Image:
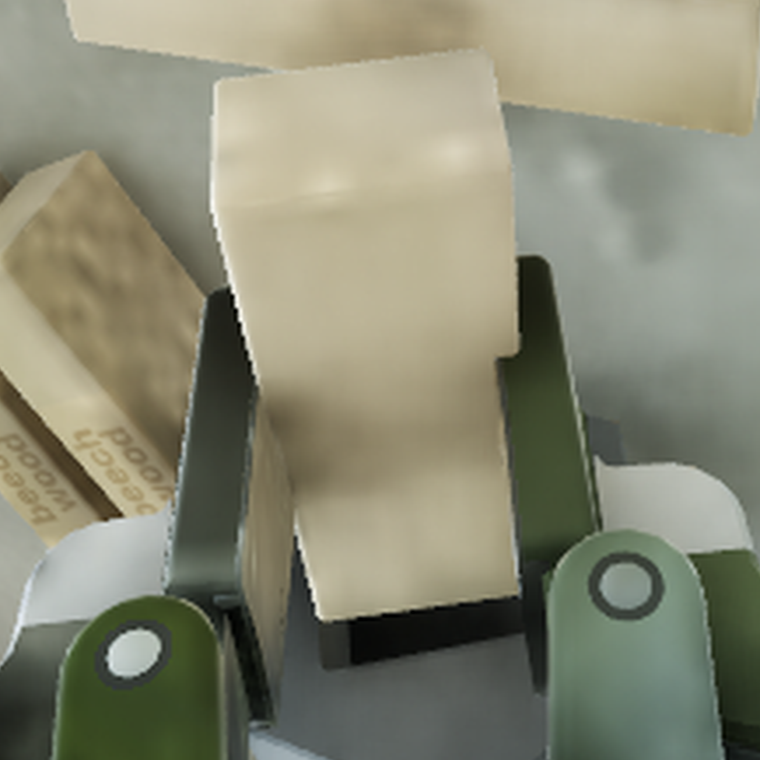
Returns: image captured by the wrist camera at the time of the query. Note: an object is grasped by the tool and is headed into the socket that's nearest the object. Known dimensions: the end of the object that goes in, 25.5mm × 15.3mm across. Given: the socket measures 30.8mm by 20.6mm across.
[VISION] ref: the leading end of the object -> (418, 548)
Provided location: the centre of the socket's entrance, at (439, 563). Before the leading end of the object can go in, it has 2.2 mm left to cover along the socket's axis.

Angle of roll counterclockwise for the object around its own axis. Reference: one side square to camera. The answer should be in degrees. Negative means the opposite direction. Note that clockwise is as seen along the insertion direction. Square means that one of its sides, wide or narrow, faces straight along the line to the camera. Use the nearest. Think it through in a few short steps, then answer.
Across its leading end, its midline runs from (315, 563) to (521, 534)
Square to the camera, that would run from (316, 573) to (519, 524)
So it's rolled about 6° clockwise
=> -6
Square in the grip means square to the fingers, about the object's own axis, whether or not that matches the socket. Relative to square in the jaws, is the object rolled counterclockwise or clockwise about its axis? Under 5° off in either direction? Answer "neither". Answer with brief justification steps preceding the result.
Across its leading end, its midline runs from (315, 563) to (521, 534)
Square in the fingers, that would run from (315, 560) to (521, 537)
So it's rolled about 2° counterclockwise
=> neither
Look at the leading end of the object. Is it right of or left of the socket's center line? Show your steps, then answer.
Leading end at (418, 548), socket at (439, 563)
Gap along the axis ≈ 2.2 mm
Pushed straight in, it lands at (421, 557)
Its miss has a component of 15.2 px left
Scale that way ≈ 8.32 px/mm
Offset = 15.2 / 8.32 = 1.8 mm
=> left
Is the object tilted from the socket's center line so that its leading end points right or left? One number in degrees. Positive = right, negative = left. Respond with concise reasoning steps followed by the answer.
Leading end at (418, 548)
50 mm back along its center line: (370, 303)
If it were straight, that would be at (331, 300)
The difference has a component of 36.0 px right
At about 10.41 px/mm, that's 36.0 / 10.41 = 3.5 mm
Its tail end leans asin(3.5 / 50) = 4° that way, so its leading end points left
=> -4
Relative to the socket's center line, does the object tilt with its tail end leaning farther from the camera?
no
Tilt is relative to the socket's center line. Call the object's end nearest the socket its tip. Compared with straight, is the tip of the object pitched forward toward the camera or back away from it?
The tip is pitched back away from the camera.
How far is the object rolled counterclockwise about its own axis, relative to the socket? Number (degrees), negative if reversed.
-1
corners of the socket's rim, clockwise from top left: (312, 510), (549, 463), (579, 622), (319, 673)
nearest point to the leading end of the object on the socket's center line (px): (436, 554)
